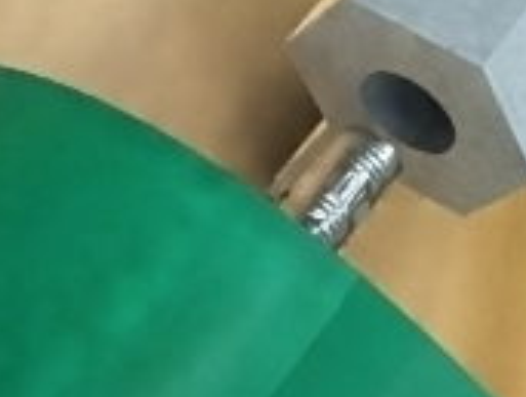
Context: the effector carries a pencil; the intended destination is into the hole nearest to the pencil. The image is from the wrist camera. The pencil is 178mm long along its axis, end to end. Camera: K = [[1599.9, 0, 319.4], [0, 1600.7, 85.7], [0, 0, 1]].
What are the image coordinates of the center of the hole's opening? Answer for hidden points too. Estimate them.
(406, 112)

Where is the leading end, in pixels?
(371, 152)

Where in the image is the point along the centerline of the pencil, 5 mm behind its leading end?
(345, 185)

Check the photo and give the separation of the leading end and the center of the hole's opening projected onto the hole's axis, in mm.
7.7 mm

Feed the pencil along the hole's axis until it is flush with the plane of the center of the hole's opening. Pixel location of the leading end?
(409, 104)

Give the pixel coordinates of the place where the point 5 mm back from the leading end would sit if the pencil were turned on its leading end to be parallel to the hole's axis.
(345, 185)

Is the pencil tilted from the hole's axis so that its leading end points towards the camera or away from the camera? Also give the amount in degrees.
Away, 1 degree
